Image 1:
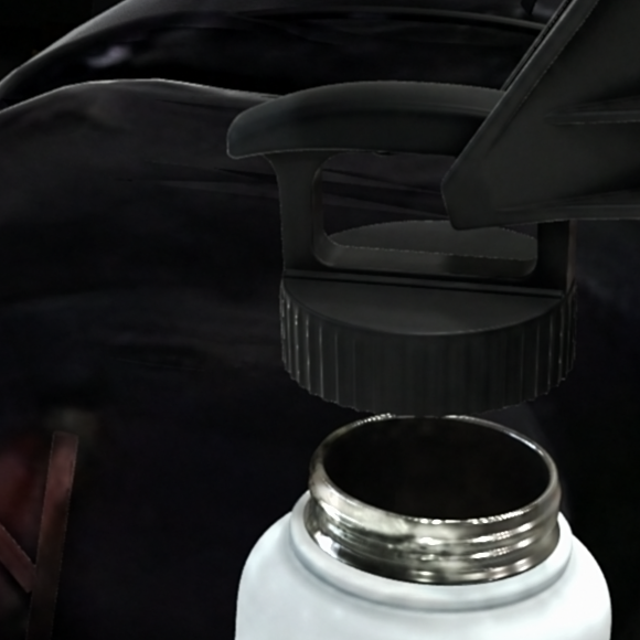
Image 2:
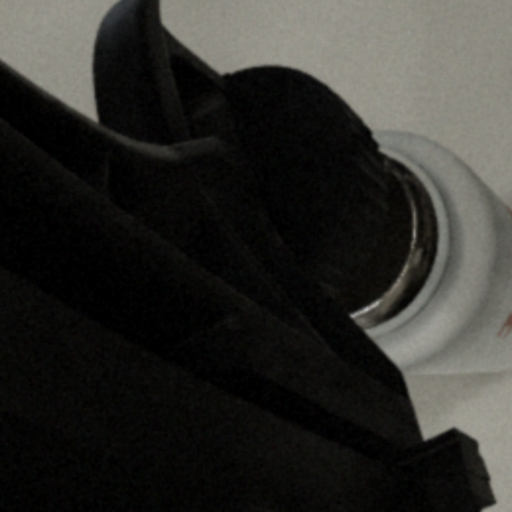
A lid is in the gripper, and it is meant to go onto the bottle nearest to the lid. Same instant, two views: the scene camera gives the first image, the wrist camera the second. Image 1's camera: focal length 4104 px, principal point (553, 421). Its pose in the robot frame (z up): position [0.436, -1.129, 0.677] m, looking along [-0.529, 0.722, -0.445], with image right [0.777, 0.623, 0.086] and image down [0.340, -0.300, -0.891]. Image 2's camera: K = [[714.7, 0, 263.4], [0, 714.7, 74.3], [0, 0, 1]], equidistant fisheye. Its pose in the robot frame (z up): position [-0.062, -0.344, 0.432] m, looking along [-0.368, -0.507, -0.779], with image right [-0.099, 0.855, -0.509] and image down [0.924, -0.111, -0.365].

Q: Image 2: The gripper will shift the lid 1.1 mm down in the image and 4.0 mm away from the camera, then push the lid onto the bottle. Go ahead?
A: Not yet. That move goes the wrong way. Tilt the lid's back end 4° down in the image and 3° toward the camera, pivoting on its leading end. Move the lid 1.1 mm down in the image and 4.0 mm toward the camera. Then guide it straight on.
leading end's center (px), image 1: (428, 357)
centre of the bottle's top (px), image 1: (436, 464)
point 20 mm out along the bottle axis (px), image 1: (443, 389)
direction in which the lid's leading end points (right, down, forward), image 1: [-0.01, 0.91, 0.42]
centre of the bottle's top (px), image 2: (330, 231)
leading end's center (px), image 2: (277, 204)
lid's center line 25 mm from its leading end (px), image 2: (228, 176)
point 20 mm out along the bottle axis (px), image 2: (301, 218)
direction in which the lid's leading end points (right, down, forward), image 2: [0.52, 0.43, 0.74]
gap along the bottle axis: 28.6 mm
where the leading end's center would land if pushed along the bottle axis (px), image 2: (321, 223)
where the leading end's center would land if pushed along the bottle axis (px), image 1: (420, 465)
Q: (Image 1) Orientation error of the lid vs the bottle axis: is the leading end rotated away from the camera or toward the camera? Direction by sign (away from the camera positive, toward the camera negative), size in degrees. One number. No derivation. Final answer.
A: -2
